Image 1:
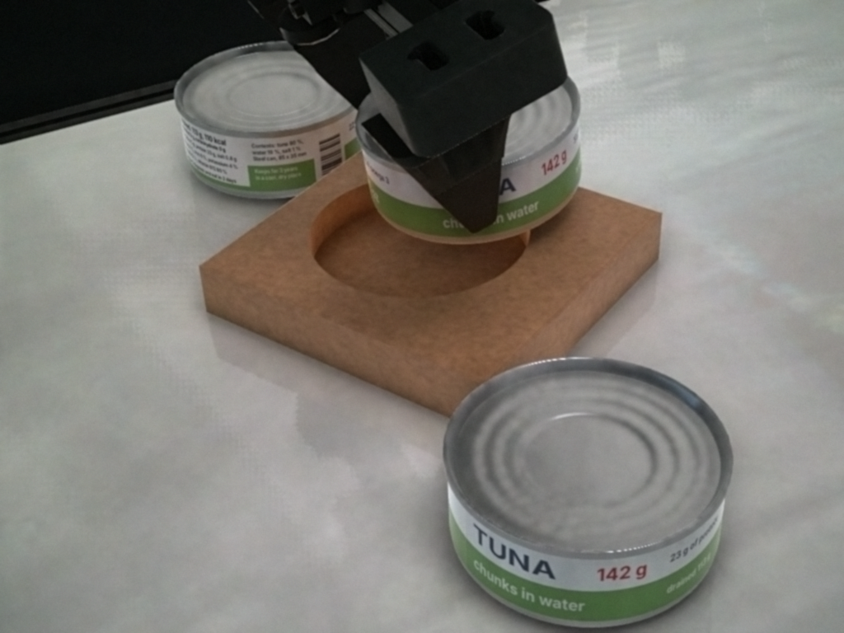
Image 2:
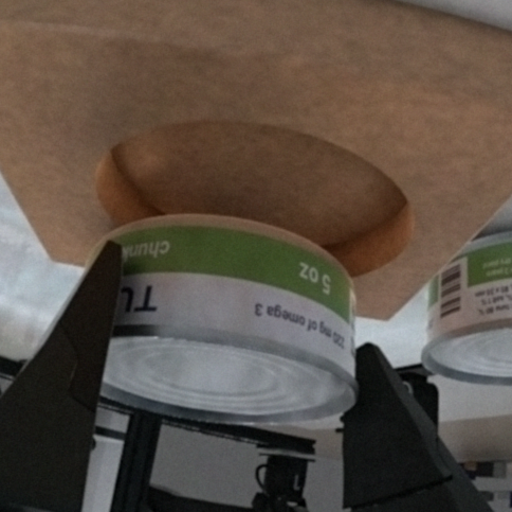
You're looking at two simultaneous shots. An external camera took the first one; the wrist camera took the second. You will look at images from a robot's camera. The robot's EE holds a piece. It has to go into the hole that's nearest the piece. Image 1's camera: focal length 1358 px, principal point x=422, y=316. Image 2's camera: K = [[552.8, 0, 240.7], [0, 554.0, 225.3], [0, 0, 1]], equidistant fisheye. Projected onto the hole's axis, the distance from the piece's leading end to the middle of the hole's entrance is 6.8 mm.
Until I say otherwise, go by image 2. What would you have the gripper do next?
Tilt the piece's rear end 3° left and 5° to the far side, pivoting on its leading end. Shift the piece 5.5 mm right and 31.4 mm to the near side. Then slide it straight in.
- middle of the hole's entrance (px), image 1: x=419, y=231
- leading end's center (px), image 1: x=476, y=184
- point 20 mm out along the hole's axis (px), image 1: x=416, y=187
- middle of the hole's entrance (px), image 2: x=251, y=221
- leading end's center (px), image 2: x=220, y=283
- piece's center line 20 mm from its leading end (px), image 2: x=212, y=343
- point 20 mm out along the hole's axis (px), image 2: x=239, y=292
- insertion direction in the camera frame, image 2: [0.16, -0.88, 0.45]
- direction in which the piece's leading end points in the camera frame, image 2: [0.10, -0.84, 0.53]
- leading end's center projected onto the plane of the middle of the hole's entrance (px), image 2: x=224, y=263
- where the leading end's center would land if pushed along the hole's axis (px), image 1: x=476, y=199

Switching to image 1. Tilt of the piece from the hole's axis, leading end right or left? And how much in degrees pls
5° right

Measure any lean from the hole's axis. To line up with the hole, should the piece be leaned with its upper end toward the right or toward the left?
Its upper end should be leaned toward the right.

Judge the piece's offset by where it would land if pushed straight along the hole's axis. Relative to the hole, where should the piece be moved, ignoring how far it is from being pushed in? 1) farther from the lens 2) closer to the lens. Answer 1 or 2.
2

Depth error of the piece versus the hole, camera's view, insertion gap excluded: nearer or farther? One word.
farther
